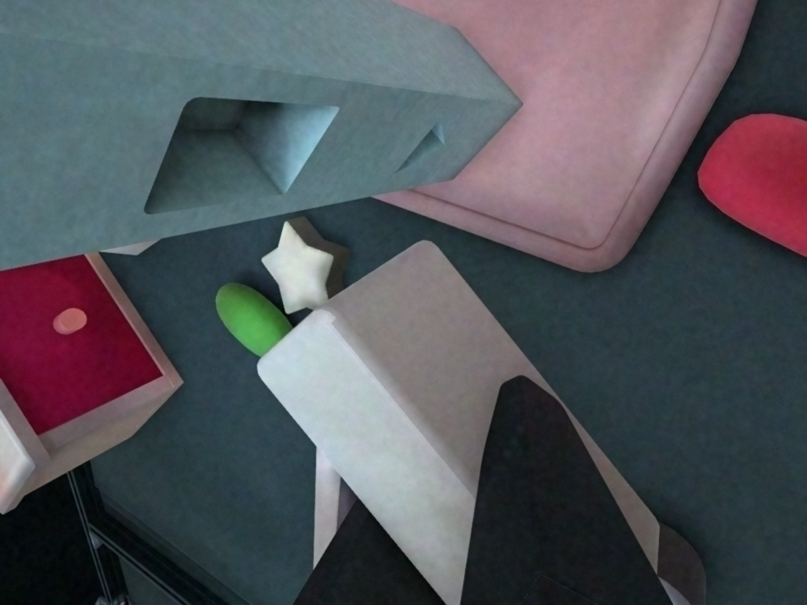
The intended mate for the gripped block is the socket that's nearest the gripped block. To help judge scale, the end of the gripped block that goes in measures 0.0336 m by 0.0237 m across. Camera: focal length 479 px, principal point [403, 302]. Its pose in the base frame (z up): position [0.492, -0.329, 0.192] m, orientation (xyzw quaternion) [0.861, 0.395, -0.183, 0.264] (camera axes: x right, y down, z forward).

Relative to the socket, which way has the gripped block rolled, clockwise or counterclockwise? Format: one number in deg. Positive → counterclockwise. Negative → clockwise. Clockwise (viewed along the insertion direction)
3
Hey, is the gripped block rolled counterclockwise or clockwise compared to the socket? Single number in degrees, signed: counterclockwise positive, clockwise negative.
3
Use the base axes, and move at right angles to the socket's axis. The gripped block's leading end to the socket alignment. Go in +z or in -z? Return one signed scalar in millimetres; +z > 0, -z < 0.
-0.8
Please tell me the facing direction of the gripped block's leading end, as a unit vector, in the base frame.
[-0.99, 0.08, 0.10]
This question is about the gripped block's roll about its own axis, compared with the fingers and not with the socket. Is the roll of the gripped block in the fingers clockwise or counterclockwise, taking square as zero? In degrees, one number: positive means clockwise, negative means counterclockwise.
1
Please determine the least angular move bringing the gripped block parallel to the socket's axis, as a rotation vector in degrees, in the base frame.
[0, -6, 5]
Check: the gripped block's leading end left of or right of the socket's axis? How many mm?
2.0 mm left
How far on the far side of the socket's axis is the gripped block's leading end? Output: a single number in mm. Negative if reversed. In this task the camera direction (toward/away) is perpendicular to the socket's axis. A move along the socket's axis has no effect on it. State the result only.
0.7
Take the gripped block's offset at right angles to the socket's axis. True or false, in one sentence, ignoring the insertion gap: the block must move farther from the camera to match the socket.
False, it must not move farther from the camera.
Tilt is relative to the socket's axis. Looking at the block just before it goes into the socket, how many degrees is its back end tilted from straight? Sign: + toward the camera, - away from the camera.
-7°
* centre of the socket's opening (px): [248, 157]
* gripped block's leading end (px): [342, 294]
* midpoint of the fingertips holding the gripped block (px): [468, 422]
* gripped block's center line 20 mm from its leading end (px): [414, 384]
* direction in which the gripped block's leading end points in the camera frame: [-0.62, -0.78, -0.02]
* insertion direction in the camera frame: [-0.62, -0.78, 0.11]
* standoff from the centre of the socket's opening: 30.3 mm
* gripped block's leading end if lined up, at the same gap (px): [351, 287]
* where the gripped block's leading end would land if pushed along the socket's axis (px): [241, 165]
